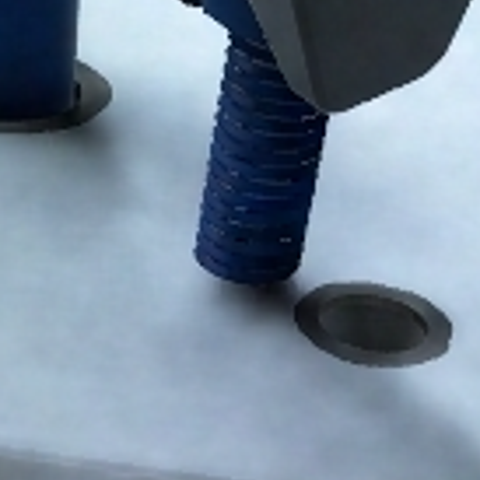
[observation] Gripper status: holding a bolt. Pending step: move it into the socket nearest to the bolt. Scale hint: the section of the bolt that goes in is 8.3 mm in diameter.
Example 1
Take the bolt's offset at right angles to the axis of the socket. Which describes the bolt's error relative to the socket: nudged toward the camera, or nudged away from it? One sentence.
It's nudged away from the camera.

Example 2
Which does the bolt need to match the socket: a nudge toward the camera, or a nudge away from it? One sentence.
It needs a nudge toward the camera.

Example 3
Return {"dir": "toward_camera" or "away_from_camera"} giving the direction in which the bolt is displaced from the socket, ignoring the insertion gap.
{"dir": "away_from_camera"}

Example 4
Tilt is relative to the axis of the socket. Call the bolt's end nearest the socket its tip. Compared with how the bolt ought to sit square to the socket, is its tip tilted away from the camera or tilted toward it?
Away from the camera

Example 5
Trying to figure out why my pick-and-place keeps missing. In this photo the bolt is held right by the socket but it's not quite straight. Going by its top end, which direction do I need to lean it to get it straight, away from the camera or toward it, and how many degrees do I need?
Away from the camera, 3°

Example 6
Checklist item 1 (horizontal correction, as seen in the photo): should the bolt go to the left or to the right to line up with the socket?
Right

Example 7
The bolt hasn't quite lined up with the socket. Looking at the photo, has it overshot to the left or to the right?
It has overshot to the left.

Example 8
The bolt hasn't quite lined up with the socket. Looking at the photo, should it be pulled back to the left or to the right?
It should be pulled back to the right.

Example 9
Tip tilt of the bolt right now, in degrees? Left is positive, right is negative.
+3°
